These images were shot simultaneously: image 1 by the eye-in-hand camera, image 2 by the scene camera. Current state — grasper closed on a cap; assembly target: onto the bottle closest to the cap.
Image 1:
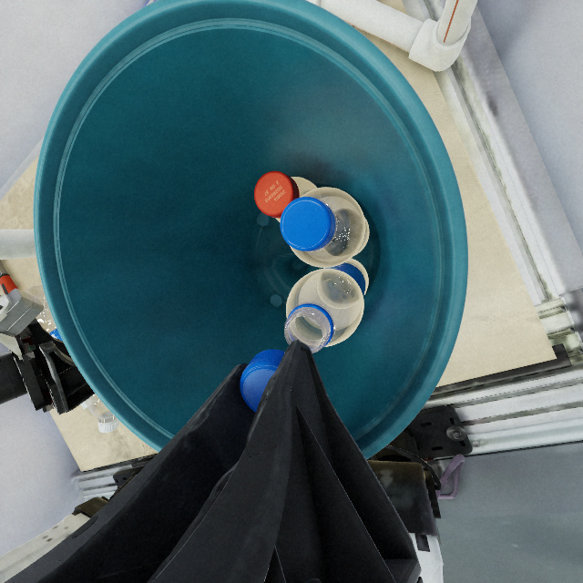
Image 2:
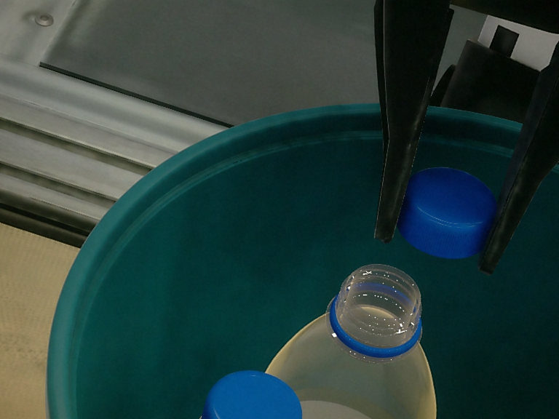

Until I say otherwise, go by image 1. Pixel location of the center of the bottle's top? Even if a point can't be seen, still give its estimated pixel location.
[304, 334]
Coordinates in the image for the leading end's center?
[277, 377]
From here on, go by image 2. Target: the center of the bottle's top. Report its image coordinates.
[383, 291]
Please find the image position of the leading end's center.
[442, 225]
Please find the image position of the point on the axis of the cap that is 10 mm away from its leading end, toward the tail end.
[449, 202]
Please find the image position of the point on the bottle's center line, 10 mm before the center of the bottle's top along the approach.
[390, 271]
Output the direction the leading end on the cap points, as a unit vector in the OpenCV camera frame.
[-0.16, 0.74, 0.65]
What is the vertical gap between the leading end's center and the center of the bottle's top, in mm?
28
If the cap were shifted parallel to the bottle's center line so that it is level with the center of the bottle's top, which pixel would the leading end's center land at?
[423, 284]
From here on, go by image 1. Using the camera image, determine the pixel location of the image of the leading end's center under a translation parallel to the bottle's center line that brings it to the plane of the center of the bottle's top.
[293, 353]
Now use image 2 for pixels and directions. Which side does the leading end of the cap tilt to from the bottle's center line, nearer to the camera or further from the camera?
nearer
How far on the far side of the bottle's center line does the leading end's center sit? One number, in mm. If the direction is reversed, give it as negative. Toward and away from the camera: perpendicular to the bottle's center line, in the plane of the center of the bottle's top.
9
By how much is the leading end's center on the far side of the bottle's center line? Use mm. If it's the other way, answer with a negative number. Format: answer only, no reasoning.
9
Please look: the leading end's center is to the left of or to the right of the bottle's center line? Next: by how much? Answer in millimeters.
11 mm right
